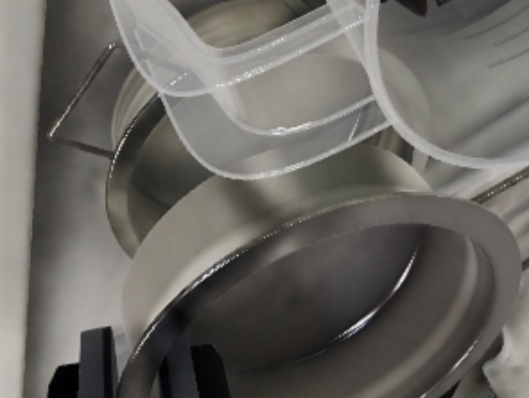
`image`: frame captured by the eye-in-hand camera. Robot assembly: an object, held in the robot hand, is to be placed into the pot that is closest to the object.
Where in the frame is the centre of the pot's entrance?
(274, 185)
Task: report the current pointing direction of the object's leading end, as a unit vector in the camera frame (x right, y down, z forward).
[-0.31, -0.63, 0.72]
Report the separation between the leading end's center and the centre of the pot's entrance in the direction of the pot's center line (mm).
30.5 mm
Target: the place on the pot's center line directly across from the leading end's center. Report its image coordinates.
(309, 261)
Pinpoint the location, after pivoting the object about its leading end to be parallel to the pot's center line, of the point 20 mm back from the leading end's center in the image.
(305, 333)
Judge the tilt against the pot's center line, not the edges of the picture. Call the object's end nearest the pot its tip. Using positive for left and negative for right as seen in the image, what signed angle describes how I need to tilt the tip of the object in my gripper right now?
-5°
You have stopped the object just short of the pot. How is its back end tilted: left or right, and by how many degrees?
Right, 5°
